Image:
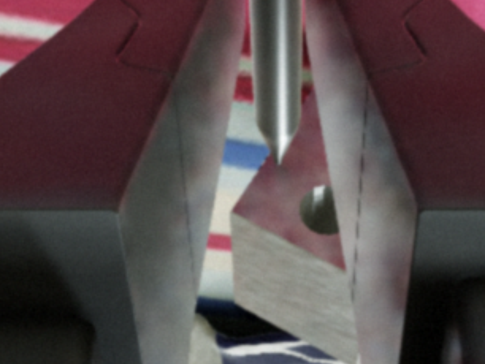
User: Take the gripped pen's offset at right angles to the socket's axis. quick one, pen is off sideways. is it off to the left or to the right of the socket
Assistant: to the left
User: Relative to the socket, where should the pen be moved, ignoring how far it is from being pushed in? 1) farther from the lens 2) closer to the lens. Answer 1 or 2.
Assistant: 2
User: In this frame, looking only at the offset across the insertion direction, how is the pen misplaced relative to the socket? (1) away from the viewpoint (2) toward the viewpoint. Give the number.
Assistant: 1
